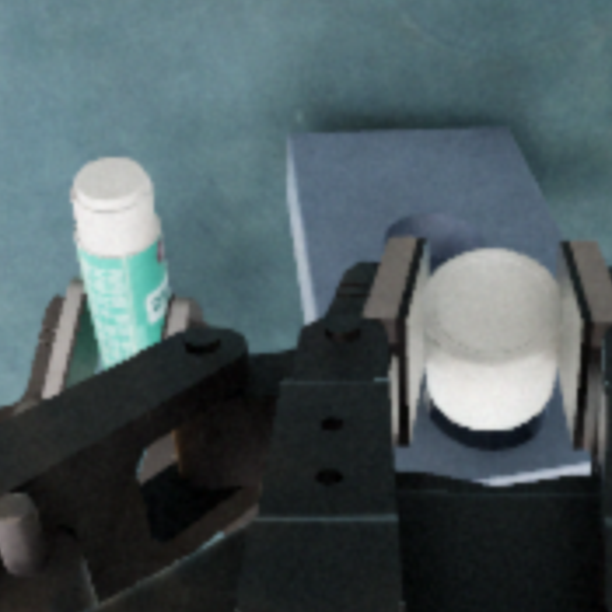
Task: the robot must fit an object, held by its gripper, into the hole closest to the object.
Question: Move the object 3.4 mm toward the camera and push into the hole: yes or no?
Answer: No. That move goes the wrong way. Swing the object's tail end 6° right and 12° away from the camera, pivoting on its leading end. Move the object 3.4 mm away from the camera. Then push it straight in.
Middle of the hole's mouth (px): (486, 400)
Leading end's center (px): (490, 374)
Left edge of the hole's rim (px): (426, 386)
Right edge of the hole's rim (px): (547, 413)
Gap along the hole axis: 12.5 mm
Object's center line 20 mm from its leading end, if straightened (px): (506, 303)
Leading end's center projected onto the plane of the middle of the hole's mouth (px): (481, 412)
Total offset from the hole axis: 3.4 mm
